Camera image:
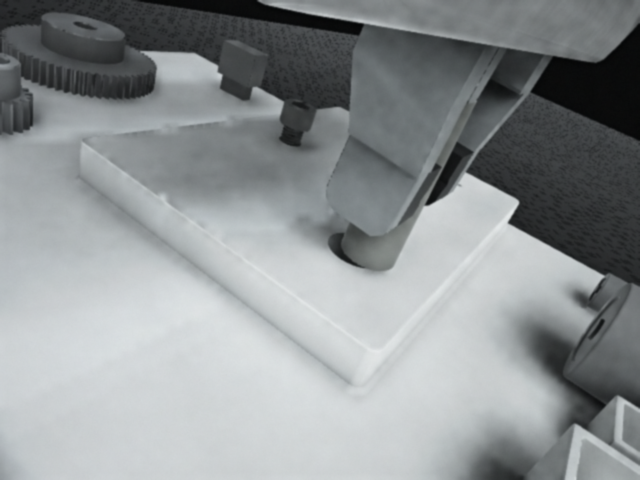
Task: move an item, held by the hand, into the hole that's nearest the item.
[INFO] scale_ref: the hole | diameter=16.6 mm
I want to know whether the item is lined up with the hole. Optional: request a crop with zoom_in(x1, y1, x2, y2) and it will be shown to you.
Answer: zoom_in(300, 190, 450, 340)
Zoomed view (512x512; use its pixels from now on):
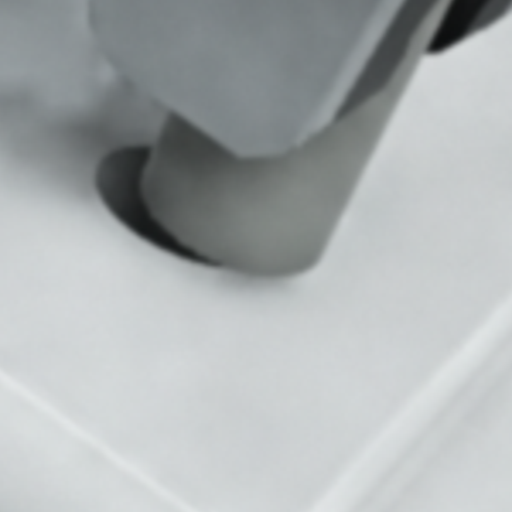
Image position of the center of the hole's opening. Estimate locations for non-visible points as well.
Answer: (191, 203)
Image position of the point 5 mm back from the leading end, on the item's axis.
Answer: (252, 169)
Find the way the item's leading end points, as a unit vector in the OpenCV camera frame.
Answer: [-0.32, 0.81, 0.50]
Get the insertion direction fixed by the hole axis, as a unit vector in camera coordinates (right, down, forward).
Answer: [-0.31, 0.81, 0.50]
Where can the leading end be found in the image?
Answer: (230, 218)
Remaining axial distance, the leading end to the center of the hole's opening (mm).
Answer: 0.9 mm
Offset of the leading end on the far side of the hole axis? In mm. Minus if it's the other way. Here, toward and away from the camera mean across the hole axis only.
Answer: -1.2
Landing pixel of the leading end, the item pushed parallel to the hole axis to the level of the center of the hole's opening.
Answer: (226, 226)
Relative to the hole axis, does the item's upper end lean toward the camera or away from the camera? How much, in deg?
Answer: 0 degrees
